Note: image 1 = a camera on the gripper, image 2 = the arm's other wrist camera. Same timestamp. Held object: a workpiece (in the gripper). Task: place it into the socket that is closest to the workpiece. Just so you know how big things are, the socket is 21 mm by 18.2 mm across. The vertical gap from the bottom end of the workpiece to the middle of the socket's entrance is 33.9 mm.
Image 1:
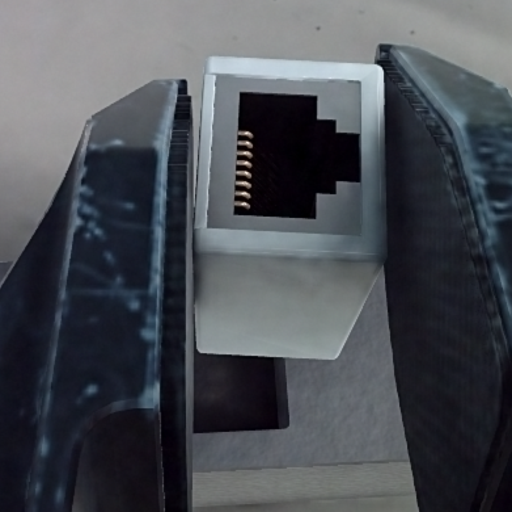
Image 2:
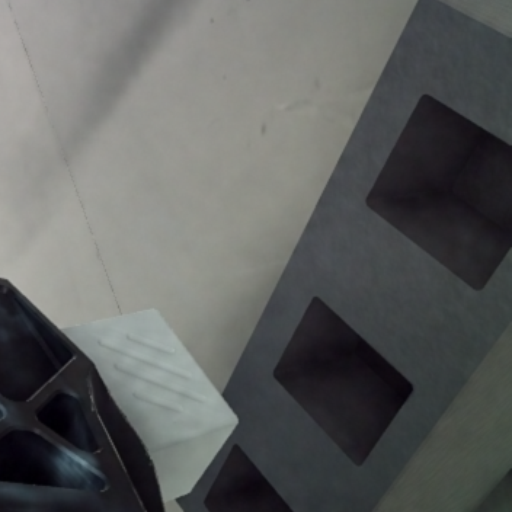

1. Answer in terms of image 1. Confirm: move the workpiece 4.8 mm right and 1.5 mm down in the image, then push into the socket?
No. That move goes the wrong way. Turn the workpiece 6° counterclockwise, as seen from its rear end. Shift the workpiece 4.8 mm left and 1.5 mm down in the image. Then guide it straight in.
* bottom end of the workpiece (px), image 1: [269, 278]
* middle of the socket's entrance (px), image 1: [225, 361]
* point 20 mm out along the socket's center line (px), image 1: [227, 323]
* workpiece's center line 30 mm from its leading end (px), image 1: [288, 175]
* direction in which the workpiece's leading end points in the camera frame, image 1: [-0.02, 0.41, 0.91]
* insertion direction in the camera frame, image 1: [-0.02, 0.42, 0.91]
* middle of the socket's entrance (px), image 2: [336, 380]
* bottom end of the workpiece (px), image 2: [174, 399]
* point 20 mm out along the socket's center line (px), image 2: [243, 408]
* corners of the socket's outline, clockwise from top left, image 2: [314, 293], [415, 387], [359, 468], [271, 374]
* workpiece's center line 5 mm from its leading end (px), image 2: [144, 408]
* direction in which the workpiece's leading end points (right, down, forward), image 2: [0.85, -0.13, 0.51]
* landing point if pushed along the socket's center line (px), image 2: [344, 352]
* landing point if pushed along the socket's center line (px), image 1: [256, 351]
